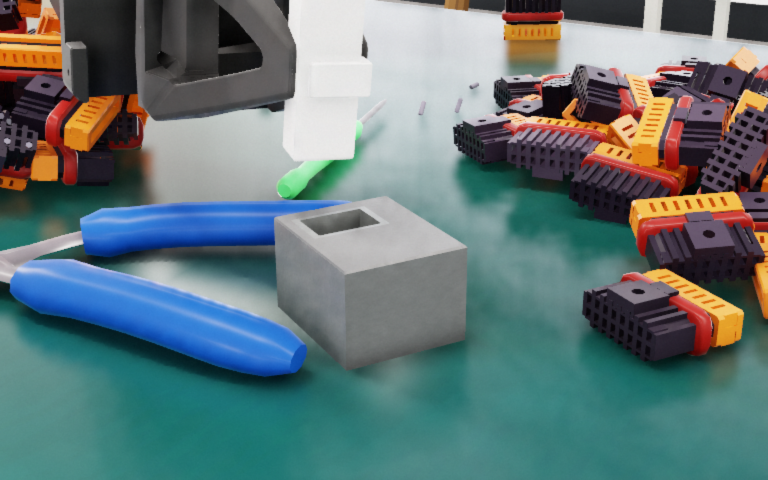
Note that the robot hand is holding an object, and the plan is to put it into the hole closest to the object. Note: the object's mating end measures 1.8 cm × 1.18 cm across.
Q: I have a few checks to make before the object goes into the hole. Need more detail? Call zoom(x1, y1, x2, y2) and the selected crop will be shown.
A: zoom(110, 0, 450, 340)
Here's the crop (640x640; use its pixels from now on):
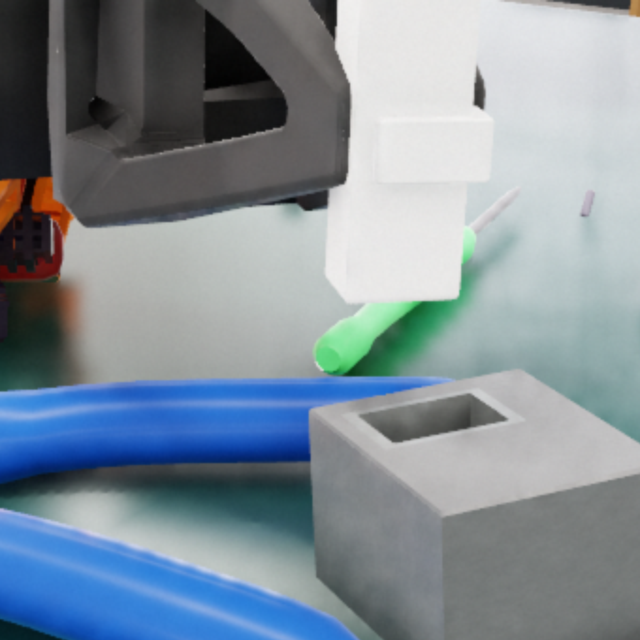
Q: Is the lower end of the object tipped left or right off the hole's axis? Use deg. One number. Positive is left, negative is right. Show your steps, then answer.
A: Lower end at (391, 290)
30 mm back along its center line: (402, 97)
If it were straight, that would be at (385, 96)
The difference has a component of 17.1 px right
At about 6.8 px/mm, that's 17.1 / 6.8 = 2.5 mm
Its rear end leans asin(2.5 / 30) = 5° that way, so its lower end points left
Answer: 5
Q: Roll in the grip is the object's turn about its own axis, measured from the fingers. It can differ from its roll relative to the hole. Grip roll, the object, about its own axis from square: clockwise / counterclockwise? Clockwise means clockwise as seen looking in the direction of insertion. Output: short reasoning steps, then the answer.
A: Across its lower end, its midline runs from (334, 292) to (447, 288)
Square in the fingers, that would run from (337, 295) to (444, 285)
So it's rolled about 8° clockwise
Answer: Clockwise
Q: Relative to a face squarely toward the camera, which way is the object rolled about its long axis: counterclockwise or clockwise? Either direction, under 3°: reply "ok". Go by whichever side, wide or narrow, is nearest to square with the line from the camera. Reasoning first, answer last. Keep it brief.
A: Across its lower end, its midline runs from (334, 292) to (447, 288)
Square to the camera, that would run from (332, 286) to (450, 294)
So it's rolled about 18° counterclockwise
Answer: Counterclockwise
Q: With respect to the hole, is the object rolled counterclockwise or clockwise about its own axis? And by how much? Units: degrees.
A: Clockwise, 9°
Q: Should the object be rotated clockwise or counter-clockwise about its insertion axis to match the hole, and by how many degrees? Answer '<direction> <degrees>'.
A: counter-clockwise 9
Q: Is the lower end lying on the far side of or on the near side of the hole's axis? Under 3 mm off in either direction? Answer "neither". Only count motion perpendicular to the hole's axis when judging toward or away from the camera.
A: Far side
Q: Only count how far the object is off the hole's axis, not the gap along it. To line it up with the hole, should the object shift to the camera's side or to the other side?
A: the camera's side
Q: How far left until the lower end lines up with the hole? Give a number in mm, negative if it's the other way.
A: -5.9
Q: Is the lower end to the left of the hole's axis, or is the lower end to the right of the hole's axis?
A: Left
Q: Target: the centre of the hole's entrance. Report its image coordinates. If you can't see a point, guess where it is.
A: (433, 417)
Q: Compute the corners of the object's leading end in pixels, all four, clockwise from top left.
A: (324, 279), (435, 275), (459, 301), (344, 306)
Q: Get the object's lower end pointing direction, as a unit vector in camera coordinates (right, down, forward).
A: [-0.08, 0.92, 0.40]
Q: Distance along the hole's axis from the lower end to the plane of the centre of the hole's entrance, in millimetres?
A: 18.1 mm
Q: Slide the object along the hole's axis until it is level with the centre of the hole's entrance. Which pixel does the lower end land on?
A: (394, 401)
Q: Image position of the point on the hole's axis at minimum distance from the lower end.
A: (430, 304)
